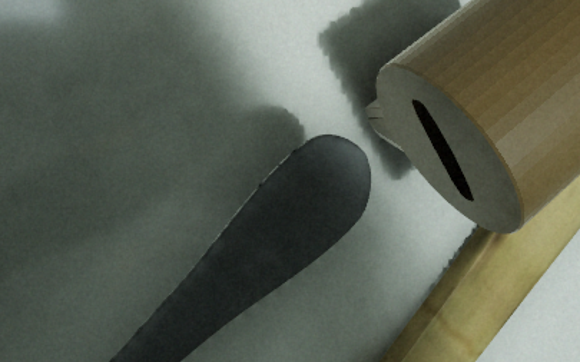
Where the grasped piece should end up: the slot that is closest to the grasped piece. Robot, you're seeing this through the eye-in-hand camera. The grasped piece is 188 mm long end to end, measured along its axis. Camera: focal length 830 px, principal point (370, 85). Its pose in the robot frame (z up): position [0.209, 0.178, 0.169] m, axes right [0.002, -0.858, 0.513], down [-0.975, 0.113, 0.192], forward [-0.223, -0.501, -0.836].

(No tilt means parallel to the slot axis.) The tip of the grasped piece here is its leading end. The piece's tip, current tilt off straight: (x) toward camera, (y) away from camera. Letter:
y

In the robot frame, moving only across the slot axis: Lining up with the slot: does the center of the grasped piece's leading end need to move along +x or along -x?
-x

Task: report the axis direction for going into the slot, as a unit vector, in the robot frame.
[0.49, -0.87, 0.00]

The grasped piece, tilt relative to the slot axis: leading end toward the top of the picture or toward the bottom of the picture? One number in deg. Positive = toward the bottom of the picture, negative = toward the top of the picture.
-4

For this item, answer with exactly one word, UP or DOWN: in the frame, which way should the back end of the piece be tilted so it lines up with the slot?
UP

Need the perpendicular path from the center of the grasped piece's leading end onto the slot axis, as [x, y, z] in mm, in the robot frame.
[-6.7, -3.7, 7.3]

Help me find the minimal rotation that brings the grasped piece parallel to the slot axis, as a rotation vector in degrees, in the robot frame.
[-7, -4, 0]

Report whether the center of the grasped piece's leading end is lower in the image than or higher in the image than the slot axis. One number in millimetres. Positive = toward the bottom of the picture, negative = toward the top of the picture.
-10

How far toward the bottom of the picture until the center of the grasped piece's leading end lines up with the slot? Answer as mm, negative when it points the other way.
10

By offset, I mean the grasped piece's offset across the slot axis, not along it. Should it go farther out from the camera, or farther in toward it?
Farther in toward the camera, 2 mm.

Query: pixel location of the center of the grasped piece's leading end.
(363, 153)

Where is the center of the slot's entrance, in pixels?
(444, 151)

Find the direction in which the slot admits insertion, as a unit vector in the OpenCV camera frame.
[0.75, -0.57, 0.33]

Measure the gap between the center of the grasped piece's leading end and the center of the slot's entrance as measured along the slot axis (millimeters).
14

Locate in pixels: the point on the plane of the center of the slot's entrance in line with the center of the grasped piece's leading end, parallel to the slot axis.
(410, 116)

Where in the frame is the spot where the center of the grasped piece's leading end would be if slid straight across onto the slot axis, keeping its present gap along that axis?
(396, 191)

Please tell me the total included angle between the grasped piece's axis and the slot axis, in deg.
8
